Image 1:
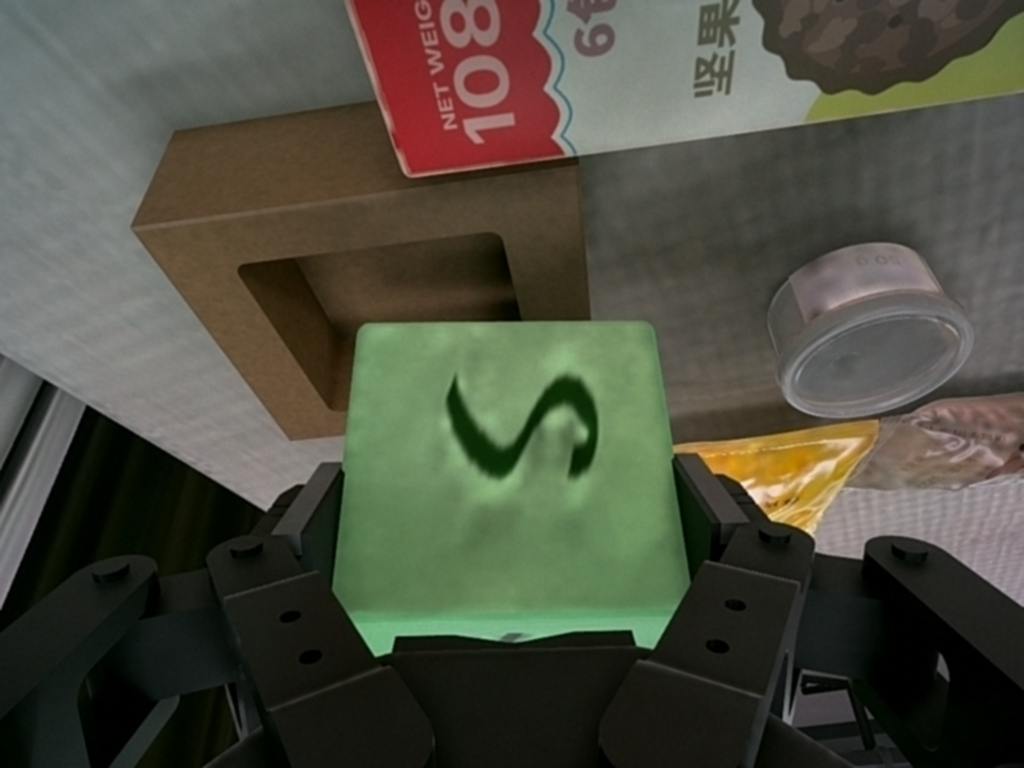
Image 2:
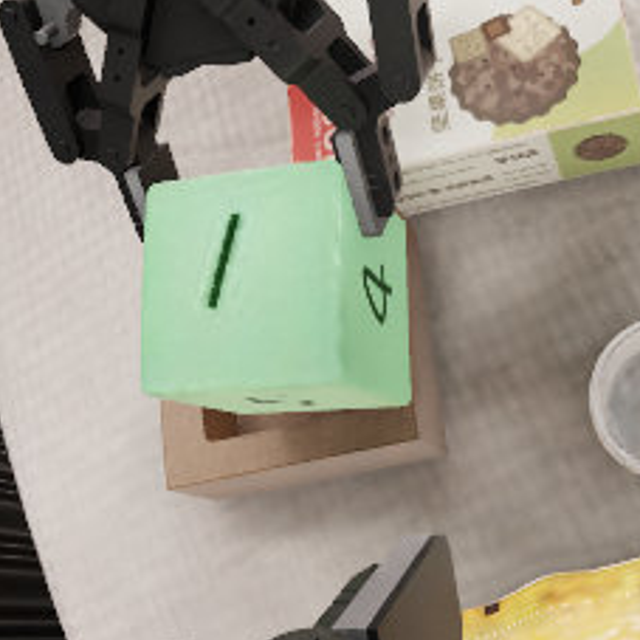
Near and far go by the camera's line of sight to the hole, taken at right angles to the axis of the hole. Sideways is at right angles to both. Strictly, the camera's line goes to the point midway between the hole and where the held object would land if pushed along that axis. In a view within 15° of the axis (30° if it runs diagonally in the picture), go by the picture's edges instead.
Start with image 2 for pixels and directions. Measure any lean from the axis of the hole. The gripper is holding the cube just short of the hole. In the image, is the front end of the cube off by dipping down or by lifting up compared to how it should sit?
up

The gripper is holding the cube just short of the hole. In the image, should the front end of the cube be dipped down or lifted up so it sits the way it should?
down

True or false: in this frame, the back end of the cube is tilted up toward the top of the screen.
False

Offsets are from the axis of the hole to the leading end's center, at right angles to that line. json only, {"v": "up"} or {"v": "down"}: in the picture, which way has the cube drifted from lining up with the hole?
{"v": "up"}

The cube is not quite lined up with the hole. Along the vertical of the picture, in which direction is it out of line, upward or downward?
Upward

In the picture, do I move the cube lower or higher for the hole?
Move it lower in the picture.

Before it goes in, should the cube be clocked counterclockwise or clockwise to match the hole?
counterclockwise

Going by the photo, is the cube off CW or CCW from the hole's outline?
It's off 9° CW.

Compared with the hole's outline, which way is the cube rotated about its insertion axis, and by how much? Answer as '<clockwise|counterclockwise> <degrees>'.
clockwise 9

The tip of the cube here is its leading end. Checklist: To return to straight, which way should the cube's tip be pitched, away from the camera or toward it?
The tip should be pitched 3° toward the camera.

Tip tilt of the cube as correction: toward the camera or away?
As correction, the tip should be tilted 3° toward the camera.

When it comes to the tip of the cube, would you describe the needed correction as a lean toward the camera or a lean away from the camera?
Toward

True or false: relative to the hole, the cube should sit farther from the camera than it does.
True

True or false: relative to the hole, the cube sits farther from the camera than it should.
False

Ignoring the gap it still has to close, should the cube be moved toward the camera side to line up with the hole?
No
